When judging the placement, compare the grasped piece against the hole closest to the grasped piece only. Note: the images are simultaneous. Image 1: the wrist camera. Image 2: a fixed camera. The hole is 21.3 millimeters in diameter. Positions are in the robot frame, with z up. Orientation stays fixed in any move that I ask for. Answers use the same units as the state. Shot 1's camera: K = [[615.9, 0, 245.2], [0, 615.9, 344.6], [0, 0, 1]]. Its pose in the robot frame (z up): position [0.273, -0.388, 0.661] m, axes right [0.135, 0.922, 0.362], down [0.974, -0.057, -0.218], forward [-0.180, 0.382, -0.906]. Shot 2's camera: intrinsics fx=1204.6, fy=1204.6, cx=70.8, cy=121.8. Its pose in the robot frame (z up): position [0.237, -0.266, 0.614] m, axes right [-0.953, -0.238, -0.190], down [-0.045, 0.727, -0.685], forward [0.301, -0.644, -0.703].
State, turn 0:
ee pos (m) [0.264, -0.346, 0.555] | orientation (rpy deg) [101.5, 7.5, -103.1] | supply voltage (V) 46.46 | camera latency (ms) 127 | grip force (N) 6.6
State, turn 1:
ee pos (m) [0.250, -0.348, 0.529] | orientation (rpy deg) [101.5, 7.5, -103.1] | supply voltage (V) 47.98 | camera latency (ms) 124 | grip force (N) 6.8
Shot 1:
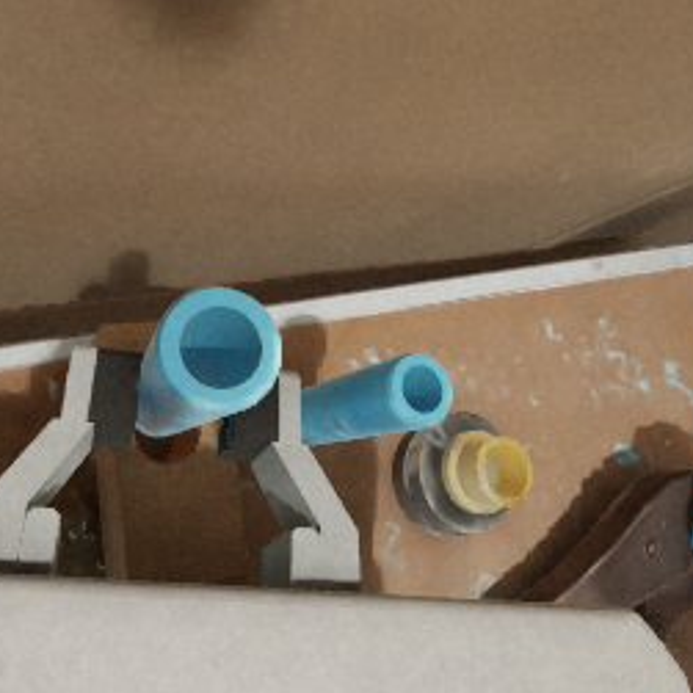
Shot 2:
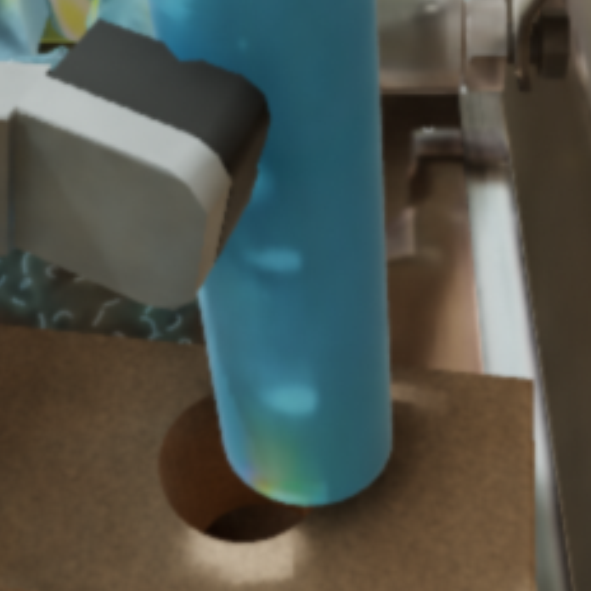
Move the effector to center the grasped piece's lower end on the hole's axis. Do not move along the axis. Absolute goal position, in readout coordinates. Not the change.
[0.258, -0.345, 0.529]
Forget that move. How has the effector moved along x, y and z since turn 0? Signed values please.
[-0.014, -0.002, -0.026]
